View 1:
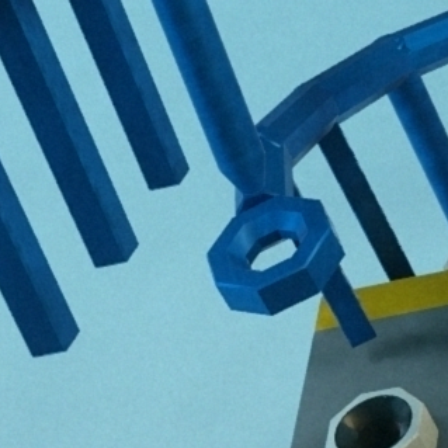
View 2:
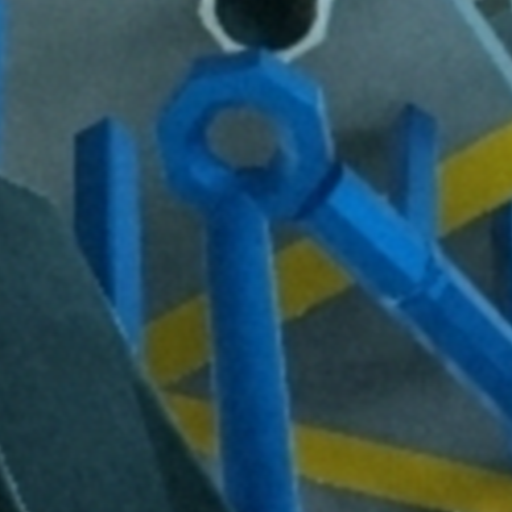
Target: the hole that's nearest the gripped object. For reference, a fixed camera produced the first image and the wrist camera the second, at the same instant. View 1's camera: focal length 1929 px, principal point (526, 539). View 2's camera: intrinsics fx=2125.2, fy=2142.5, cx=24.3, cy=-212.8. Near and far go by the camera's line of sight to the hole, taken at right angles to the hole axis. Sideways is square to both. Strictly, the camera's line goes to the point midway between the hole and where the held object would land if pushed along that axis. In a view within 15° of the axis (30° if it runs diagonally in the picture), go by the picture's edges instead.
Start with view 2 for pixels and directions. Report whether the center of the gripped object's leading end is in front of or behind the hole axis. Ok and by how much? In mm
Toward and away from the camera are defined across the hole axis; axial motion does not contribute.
1.7 mm behind
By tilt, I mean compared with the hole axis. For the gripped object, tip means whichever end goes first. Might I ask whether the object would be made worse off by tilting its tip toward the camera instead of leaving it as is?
Yes
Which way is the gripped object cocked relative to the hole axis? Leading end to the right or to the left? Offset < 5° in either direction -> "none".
left
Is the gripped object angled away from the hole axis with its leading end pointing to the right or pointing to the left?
left
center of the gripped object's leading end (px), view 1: (253, 190)
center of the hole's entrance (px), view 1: (267, 240)
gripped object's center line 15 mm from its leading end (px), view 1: (208, 76)
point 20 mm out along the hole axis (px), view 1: (195, 116)
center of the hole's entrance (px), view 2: (240, 149)
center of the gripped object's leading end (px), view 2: (232, 199)
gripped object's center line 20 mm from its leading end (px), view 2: (246, 359)
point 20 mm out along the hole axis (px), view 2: (222, 253)
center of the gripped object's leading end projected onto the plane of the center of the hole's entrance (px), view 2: (238, 165)
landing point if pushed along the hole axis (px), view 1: (277, 232)
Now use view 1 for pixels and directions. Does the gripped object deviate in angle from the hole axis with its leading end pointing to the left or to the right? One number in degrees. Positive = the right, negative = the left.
-8.1
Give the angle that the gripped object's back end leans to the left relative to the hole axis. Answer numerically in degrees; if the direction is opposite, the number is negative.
-8.1
